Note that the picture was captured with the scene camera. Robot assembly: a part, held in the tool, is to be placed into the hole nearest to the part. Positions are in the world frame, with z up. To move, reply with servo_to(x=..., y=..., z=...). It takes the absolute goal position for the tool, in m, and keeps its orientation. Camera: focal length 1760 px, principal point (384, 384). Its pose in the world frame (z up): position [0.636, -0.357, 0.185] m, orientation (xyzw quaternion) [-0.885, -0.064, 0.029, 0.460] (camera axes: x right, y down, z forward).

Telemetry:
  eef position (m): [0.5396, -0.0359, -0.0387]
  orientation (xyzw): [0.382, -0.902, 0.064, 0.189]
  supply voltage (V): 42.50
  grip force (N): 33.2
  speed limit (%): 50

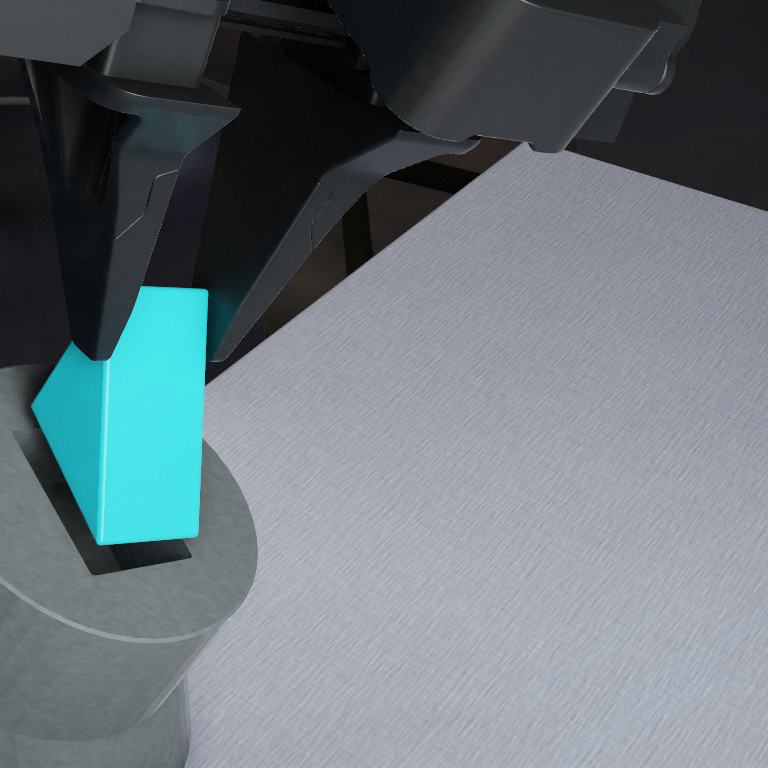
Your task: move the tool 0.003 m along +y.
servo_to(x=0.5396, y=-0.0329, z=-0.0387)
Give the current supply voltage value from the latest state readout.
42.50 V
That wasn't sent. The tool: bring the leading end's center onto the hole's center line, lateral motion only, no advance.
servo_to(x=0.5399, y=-0.0407, z=-0.0389)
